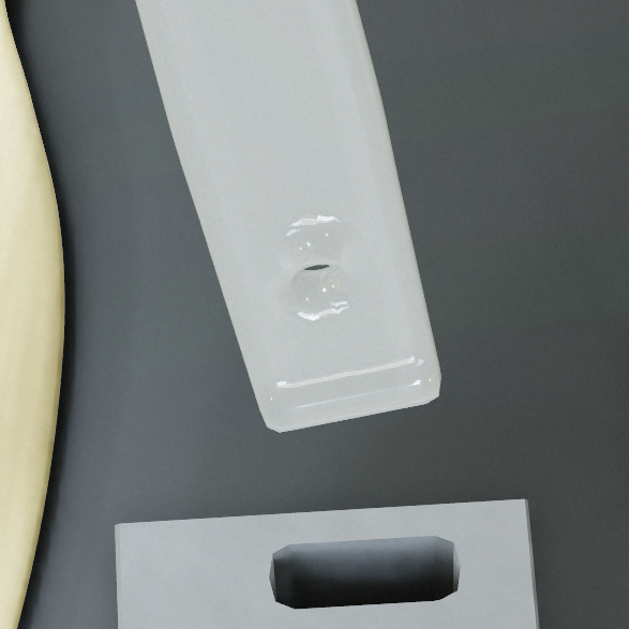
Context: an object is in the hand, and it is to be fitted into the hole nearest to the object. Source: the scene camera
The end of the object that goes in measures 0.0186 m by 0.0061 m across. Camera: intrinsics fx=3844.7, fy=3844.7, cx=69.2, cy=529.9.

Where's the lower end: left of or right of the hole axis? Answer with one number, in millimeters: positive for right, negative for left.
-0.5

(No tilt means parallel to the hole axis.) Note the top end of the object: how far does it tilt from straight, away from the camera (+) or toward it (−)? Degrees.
11°

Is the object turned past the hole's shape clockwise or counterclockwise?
counterclockwise

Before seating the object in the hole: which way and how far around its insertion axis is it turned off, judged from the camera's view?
counterclockwise 4°

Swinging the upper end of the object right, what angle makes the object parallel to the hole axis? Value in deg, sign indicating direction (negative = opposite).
9

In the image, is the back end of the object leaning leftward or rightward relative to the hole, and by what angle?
Leftward, 9°
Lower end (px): (353, 403)
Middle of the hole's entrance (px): (364, 572)
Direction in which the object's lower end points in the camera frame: [0.23, 0.61, 0.76]
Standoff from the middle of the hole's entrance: 36.4 mm
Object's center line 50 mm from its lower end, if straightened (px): (343, 118)
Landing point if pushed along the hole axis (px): (360, 571)
